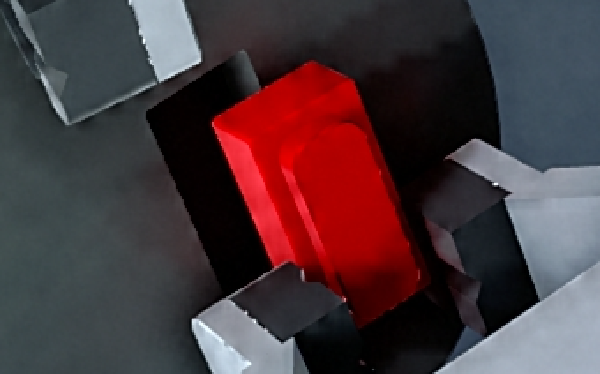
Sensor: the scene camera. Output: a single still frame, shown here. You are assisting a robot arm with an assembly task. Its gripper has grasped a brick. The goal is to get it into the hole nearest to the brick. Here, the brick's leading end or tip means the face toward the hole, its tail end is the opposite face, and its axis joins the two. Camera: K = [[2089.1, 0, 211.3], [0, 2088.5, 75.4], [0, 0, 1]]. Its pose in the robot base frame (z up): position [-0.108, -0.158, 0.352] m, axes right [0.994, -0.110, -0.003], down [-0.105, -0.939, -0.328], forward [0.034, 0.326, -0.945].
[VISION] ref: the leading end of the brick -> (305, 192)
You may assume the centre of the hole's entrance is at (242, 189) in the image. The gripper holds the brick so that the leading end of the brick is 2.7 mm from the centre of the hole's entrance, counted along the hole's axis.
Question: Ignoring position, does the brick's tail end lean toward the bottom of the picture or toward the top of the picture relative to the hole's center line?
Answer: Down
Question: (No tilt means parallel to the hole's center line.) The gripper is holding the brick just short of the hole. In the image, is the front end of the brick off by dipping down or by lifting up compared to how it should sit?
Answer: up
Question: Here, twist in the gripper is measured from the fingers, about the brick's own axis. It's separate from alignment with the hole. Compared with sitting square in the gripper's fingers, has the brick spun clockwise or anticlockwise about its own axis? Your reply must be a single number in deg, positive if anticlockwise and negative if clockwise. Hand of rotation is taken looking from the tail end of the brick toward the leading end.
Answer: -1
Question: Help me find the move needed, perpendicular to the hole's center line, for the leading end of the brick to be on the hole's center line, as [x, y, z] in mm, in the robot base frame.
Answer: [-6.8, -0.4, 4.2]
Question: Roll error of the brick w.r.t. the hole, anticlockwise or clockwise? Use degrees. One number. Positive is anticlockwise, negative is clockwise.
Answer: 1
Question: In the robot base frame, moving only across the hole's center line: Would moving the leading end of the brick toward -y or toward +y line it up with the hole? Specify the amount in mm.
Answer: -y, 0.4 mm
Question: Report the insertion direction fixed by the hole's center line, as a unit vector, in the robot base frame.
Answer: [-0.50, 0.41, -0.76]
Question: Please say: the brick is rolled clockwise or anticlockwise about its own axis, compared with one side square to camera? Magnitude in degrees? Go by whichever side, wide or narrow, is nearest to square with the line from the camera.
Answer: Clockwise, 33°
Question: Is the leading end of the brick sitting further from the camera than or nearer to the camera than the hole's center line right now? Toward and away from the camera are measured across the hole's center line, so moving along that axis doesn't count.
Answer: Further
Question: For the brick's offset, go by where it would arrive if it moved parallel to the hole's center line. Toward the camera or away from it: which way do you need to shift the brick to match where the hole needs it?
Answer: Toward
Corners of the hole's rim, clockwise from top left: (144, 112), (244, 48), (333, 260), (239, 328)
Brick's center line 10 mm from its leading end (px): (342, 213)
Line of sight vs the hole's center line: 35°
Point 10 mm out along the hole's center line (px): (286, 199)
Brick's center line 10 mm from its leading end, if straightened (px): (351, 202)
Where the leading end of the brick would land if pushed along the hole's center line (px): (293, 189)
